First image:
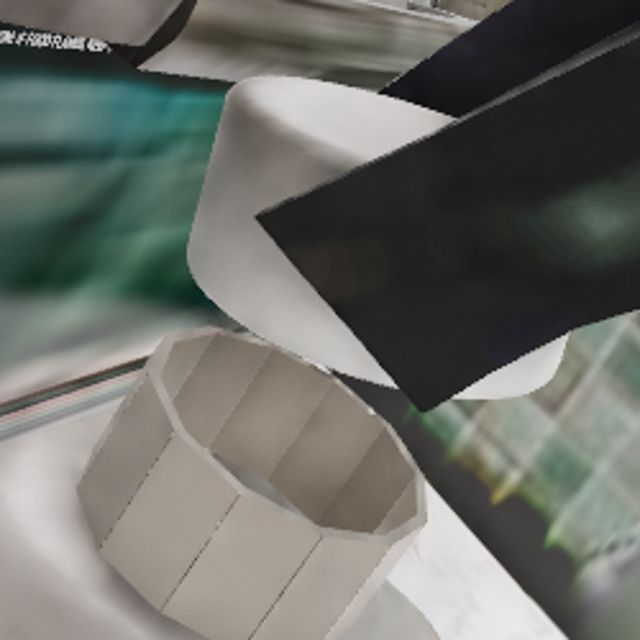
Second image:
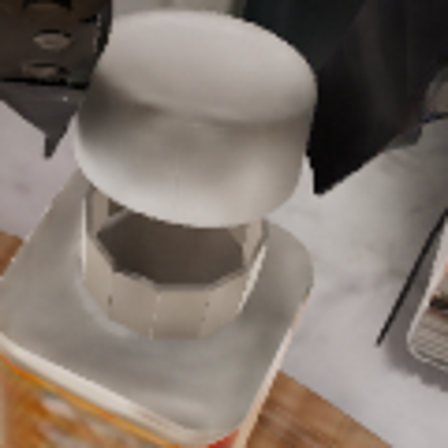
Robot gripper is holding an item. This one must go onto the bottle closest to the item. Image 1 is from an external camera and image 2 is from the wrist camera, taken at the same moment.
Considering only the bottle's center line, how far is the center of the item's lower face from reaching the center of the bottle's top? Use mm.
17 mm
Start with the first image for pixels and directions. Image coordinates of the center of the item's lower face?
(371, 312)
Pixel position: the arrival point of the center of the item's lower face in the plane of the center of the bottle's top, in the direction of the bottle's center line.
(293, 427)
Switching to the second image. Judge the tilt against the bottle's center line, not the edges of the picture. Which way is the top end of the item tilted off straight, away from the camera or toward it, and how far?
Away from the camera, 15 degrees
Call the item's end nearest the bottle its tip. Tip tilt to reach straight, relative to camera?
15° away from the camera.
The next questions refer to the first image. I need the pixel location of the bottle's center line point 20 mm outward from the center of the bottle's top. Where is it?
(387, 292)
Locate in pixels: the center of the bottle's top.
(294, 428)
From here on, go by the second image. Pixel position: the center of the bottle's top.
(176, 215)
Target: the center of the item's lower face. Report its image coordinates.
(186, 158)
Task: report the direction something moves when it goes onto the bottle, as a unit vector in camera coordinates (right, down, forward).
[0.01, 0.49, 0.87]
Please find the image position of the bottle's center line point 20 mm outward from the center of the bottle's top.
(188, 148)
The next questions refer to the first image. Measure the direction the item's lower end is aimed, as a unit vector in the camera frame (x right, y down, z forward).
[-0.31, 0.91, 0.27]
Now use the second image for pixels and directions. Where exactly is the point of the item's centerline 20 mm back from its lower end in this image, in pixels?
(203, 64)
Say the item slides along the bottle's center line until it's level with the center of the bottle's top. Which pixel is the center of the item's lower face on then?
(176, 214)
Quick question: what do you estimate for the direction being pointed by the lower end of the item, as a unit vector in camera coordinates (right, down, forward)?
[-0.05, 0.69, 0.72]
